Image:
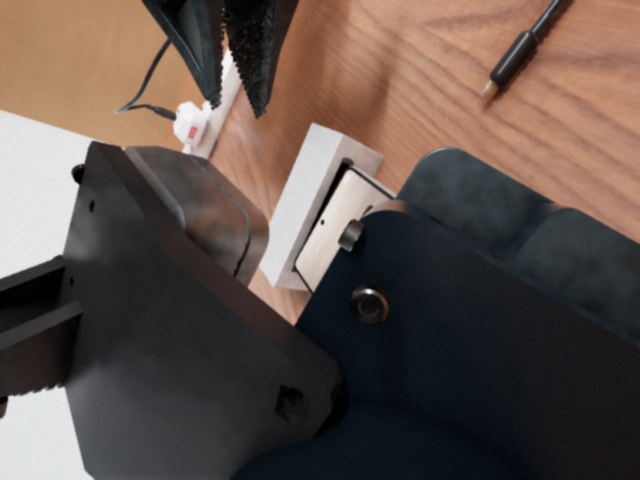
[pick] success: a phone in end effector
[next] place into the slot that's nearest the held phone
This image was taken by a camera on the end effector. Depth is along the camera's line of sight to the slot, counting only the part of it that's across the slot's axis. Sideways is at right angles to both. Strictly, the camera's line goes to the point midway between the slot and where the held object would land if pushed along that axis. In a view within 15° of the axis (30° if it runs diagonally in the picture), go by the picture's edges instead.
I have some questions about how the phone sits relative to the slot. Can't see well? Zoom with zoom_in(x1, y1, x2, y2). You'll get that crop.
zoom_in(230, 110, 450, 330)
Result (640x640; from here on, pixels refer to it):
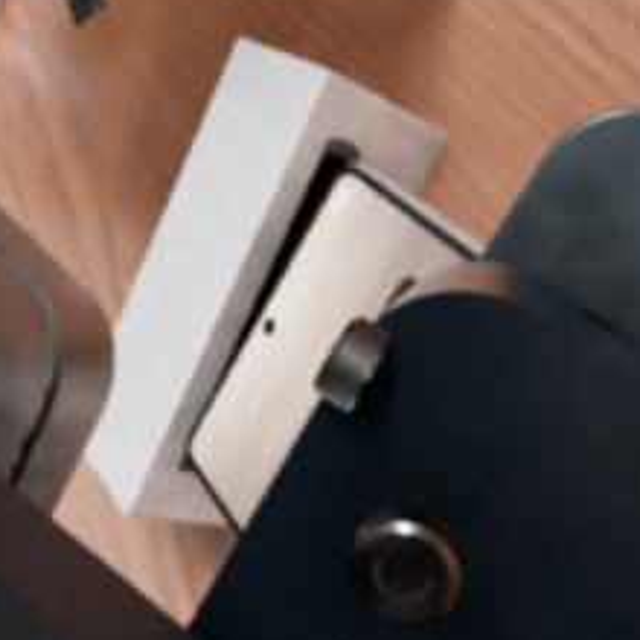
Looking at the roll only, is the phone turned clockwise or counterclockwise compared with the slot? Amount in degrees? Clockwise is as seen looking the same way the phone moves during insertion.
0°
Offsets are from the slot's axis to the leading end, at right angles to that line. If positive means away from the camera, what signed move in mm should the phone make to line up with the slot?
+5 mm
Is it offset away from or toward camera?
Toward
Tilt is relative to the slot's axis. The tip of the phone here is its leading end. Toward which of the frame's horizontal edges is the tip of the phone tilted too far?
Toward the top edge
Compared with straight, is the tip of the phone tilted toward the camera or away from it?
The tip is tilted 4° toward the camera.
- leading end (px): (269, 314)
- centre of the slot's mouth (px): (266, 315)
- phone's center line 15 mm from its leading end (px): (303, 351)
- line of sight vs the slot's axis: 39°
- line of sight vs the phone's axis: 44°
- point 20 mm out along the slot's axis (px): (312, 352)
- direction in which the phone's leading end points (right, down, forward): [-0.47, -0.56, 0.69]
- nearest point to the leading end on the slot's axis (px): (281, 327)
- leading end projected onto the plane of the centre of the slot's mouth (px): (254, 303)
